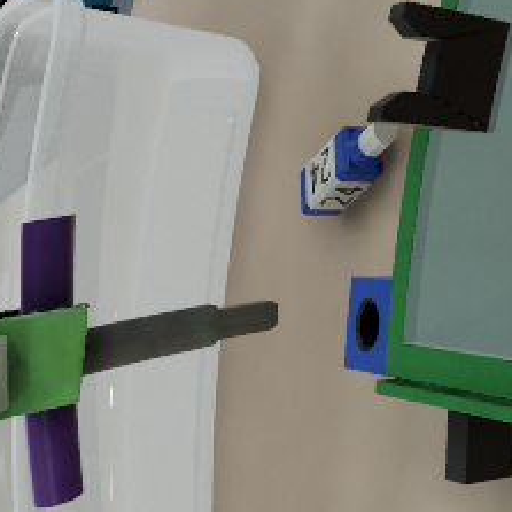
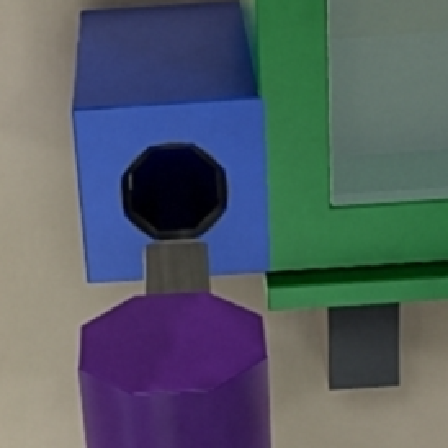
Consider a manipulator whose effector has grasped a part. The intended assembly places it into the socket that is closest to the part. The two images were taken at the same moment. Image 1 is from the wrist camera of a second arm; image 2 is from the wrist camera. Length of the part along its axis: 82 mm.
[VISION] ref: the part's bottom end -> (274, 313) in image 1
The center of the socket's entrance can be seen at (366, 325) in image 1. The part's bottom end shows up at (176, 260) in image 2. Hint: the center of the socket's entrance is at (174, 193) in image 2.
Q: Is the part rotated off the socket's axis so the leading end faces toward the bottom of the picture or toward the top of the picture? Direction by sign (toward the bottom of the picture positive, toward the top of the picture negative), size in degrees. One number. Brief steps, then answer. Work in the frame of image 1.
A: Leading end at (274, 313)
30 mm back along its center line: (186, 329)
If it were straight, that would be at (186, 321)
The difference has a component of 8.3 px toward the bottom of the picture
At about 3.86 px/mm, that's 8.3 / 3.86 = 2.2 mm
Its tail end leans asin(2.2 / 30) = 4° that way, so its leading end points toward the top of the picture
So: -4
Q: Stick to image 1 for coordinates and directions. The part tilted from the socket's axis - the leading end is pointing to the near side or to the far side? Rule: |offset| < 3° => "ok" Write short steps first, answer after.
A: Leading end at (274, 313)
30 mm back along its center line: (186, 329)
If it were straight, that would be at (186, 321)
The difference has a component of 0.5 px to the far side
At about 1.18 px/mm, that's 0.5 / 1.18 = 0.4 mm
Its tail end leans asin(0.4 / 30) = 1° that way, so its leading end points to the near side
So: ok
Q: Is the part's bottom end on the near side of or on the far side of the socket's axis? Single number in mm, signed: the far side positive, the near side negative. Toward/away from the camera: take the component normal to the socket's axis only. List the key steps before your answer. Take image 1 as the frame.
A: Image 1: leading end at (274, 313), socket at (366, 325)
Image 2: leading end at (176, 260), socket at (174, 193)
Let g be the gap along the axis, d the offset away from image 1's camera, and s the offset downward in image 1
s ≈ -5.3 mm
In image 1 it looks 29.9 mm out along the axis: 0.86 g + 0.51 d = 29.9
In image 2 it looks -0.2 mm across the axis (right is positive): -1.0 d + 0.08 s = -0.2
Solving: g = 34.9 mm, d = -0.2 mm
So: -0.2
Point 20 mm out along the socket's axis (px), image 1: (314, 329)
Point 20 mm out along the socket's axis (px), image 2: (177, 249)
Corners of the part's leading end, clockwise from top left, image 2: (147, 237), (202, 234), (205, 282), (151, 285)
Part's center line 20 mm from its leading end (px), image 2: (180, 342)
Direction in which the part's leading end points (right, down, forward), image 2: [-0.01, -0.52, 0.86]
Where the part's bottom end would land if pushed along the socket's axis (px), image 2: (170, 159)
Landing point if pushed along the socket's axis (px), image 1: (368, 307)
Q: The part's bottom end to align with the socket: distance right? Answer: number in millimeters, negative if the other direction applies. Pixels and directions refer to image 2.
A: 0.3
